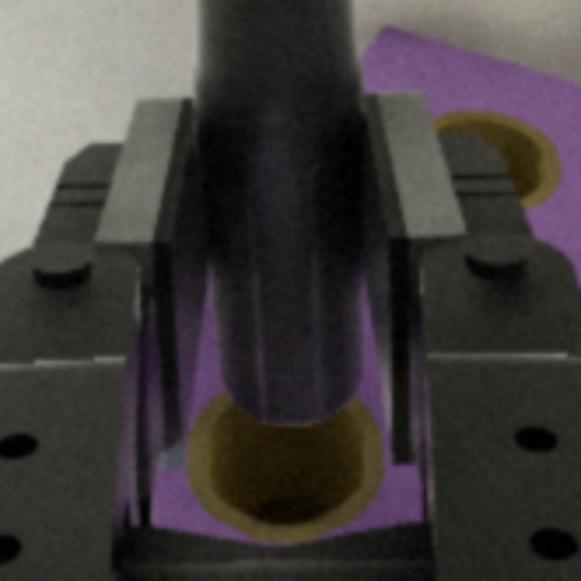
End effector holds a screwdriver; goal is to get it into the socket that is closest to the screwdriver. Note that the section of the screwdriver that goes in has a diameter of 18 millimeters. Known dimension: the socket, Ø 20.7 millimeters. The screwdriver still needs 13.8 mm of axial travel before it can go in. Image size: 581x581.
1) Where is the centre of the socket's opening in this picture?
[285, 453]
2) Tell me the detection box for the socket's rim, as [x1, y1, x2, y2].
[205, 387, 364, 525]
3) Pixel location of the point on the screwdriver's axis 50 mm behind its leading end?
[276, 53]
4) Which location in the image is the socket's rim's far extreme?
[282, 387]
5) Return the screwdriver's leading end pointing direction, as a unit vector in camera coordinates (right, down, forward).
[0.06, 0.85, 0.53]
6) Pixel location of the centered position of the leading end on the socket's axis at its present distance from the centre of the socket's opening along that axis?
[281, 380]
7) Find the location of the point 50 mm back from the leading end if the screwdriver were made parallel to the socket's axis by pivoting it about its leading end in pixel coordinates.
[279, 54]
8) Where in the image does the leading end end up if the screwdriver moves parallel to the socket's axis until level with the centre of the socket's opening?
[295, 452]
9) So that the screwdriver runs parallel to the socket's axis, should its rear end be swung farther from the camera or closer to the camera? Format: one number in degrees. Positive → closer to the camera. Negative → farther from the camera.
0
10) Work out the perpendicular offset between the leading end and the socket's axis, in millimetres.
1.3 mm
